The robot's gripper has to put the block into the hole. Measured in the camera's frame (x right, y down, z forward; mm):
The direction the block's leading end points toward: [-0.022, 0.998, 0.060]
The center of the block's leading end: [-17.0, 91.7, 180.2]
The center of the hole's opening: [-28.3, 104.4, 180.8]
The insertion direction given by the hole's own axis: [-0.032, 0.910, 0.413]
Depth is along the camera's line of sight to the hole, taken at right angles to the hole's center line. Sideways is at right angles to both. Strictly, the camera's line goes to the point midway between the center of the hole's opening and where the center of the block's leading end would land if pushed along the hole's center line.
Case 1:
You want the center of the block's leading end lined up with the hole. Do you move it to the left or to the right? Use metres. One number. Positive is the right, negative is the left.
-0.011
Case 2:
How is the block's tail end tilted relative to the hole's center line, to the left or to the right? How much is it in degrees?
2° right
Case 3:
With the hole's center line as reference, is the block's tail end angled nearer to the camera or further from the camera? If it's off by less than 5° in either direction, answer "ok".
Further
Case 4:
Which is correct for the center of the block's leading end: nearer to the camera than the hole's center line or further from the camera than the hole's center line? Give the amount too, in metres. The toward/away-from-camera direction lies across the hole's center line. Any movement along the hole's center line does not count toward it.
0.003 m further
